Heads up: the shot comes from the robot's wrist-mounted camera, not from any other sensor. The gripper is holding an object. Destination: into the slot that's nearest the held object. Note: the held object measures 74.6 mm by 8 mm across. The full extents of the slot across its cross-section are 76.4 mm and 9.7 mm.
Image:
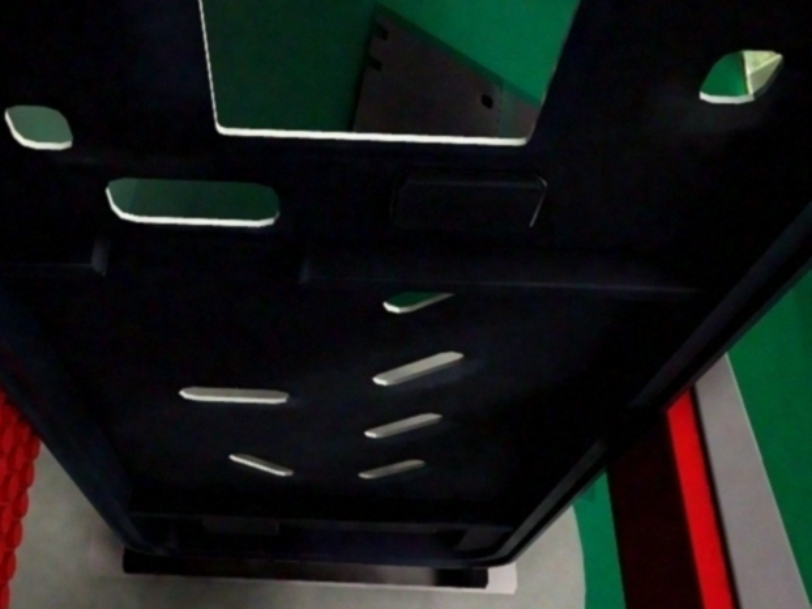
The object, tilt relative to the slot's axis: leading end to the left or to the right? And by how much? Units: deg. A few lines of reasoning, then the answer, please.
Leading end at [318, 543]
50 mm back along its center line: [324, 465]
If it were straight, that would be at [388, 500]
The difference has a component of 61.3 px to the left
At about 6.6 px/mm, that's 61.3 / 6.6 = 9.3 mm
Its back end leans asin(9.3 / 50) = 11° that way, so its leading end points to the right
=> right, 11°

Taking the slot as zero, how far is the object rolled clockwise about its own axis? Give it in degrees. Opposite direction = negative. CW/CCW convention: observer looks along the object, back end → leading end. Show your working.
Across its leading end, its midline runs from [151, 536] to [486, 550]
Matched to the slot, that would run from [151, 540] to [486, 546]
So it's rolled about 1° clockwise
=> 1

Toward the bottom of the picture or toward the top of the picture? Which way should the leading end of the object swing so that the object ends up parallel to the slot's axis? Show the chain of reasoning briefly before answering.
Leading end at [318, 543]
50 mm back along its center line: [324, 465]
If it were straight, that would be at [388, 500]
The difference has a component of 34.1 px toward the top of the picture
At about 6.75 px/mm, that's 34.1 / 6.75 = 5.1 mm
Its back end leans asin(5.1 / 50) = 6° that way, so its leading end points toward the bottom of the picture
=> up

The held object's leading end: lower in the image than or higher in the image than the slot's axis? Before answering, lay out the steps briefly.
Leading end at [318, 543], slot at [312, 556]
Gap along the axis ≈ 7.3 mm
Pushed straight in, it lands at [311, 548]
Its miss has a component of 8.8 px toward the top of the picture
Scale that way ≈ 4.95 px/mm
Offset = 8.8 / 4.95 = 1.8 mm
=> higher

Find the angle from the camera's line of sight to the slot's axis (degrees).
13°

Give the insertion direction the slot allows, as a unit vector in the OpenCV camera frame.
[-0.20, 0.33, 0.92]
